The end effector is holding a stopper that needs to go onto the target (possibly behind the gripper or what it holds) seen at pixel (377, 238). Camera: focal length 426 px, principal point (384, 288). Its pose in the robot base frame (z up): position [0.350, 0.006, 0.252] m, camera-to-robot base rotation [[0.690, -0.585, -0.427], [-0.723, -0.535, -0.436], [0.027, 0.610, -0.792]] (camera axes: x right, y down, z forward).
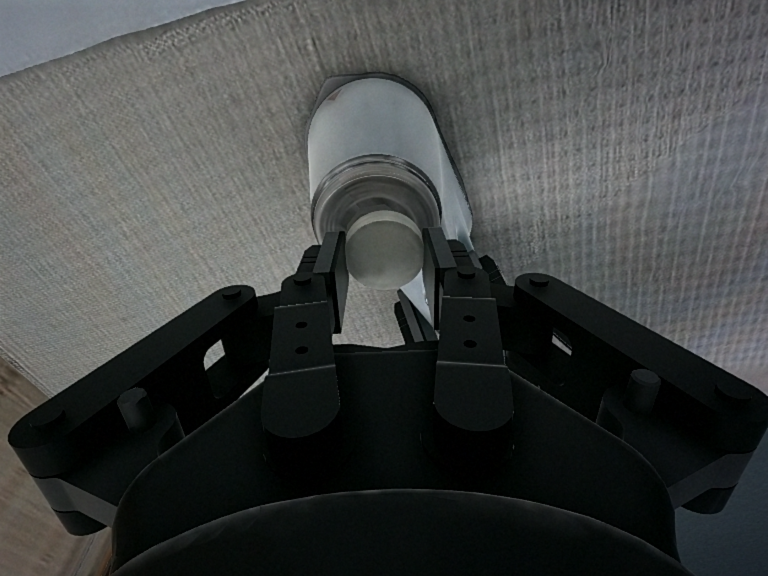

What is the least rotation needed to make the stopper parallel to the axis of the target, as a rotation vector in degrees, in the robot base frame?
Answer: [3, -2, 0]
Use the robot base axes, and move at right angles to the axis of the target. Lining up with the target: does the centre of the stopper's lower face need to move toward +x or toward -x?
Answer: -x
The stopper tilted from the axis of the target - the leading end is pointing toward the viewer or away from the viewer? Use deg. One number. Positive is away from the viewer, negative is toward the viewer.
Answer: +3
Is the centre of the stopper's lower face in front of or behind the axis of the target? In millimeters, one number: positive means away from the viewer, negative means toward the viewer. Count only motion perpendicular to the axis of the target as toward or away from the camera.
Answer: -0.4
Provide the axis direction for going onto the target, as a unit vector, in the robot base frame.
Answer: [0.00, 0.00, -1.00]
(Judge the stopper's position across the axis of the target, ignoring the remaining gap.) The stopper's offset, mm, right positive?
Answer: 2.7 mm
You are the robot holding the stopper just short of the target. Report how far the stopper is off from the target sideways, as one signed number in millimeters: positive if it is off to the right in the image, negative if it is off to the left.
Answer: +2.7 mm
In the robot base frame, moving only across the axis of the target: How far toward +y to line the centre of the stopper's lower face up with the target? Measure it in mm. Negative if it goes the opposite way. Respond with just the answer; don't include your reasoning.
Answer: +1.6
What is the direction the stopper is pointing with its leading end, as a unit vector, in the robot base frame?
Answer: [-0.04, -0.04, -1.00]
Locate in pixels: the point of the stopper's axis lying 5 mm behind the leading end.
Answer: (384, 253)
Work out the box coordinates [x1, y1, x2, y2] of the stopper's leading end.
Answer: [345, 210, 423, 279]
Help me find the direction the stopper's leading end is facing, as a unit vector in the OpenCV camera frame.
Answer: [-0.02, -0.56, 0.83]
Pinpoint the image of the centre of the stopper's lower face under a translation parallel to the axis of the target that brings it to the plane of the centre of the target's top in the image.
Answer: (383, 237)
